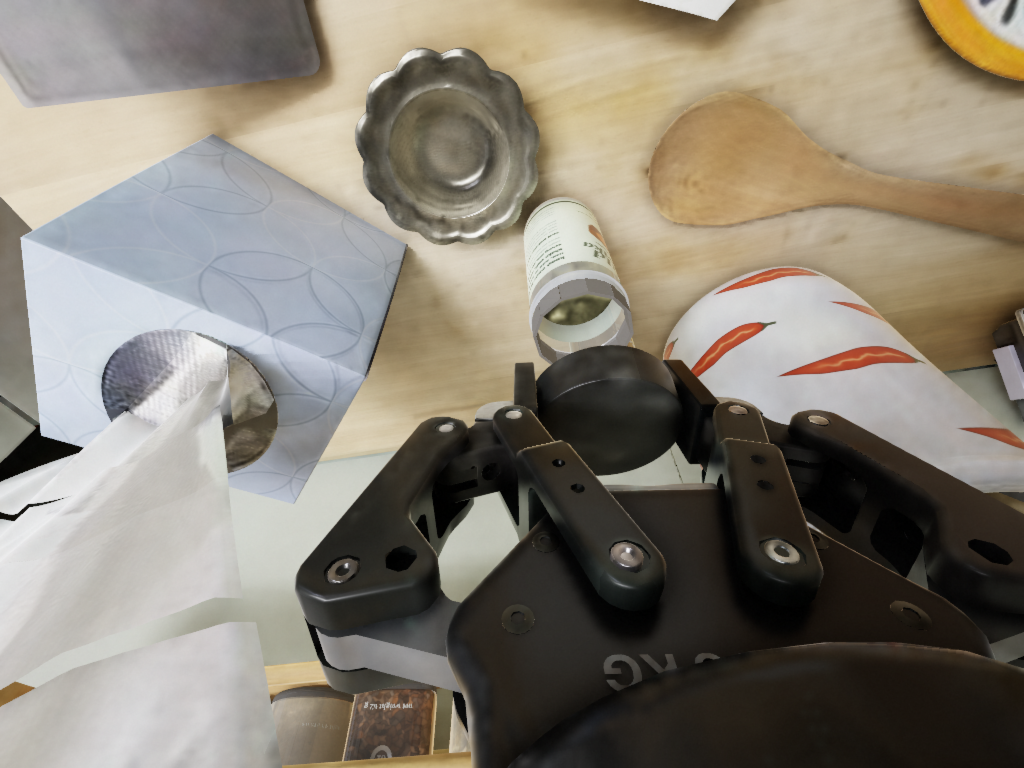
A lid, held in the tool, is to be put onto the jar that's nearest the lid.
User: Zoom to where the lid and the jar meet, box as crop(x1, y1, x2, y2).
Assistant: crop(420, 200, 730, 510)
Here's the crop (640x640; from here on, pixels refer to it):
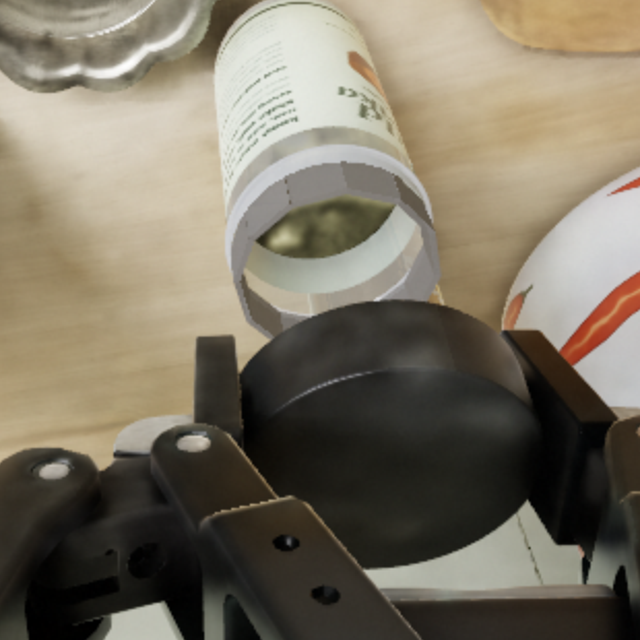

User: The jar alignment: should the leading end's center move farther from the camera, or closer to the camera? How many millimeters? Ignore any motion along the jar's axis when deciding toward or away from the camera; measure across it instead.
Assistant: 8 mm farther

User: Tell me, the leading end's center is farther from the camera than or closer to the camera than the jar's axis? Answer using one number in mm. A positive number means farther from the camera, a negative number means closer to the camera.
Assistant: -8

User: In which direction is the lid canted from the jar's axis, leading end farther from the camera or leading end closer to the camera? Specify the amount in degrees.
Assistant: 1 degree closer

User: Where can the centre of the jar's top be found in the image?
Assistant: (337, 278)

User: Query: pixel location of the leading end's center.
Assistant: (371, 413)

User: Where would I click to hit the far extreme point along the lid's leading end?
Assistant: (392, 501)

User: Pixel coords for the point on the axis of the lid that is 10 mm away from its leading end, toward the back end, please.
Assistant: (380, 456)

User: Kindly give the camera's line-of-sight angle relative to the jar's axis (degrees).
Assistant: 38

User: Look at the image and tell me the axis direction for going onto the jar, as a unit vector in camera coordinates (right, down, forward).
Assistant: [-0.02, -0.68, 0.73]

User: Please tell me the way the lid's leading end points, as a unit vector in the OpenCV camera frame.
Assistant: [-0.01, -0.70, 0.72]

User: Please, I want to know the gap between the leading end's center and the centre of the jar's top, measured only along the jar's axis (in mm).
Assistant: 49

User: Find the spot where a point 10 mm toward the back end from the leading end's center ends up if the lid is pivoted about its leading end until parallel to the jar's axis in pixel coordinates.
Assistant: (381, 455)

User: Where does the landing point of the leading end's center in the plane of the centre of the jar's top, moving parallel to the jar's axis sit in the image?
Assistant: (333, 250)
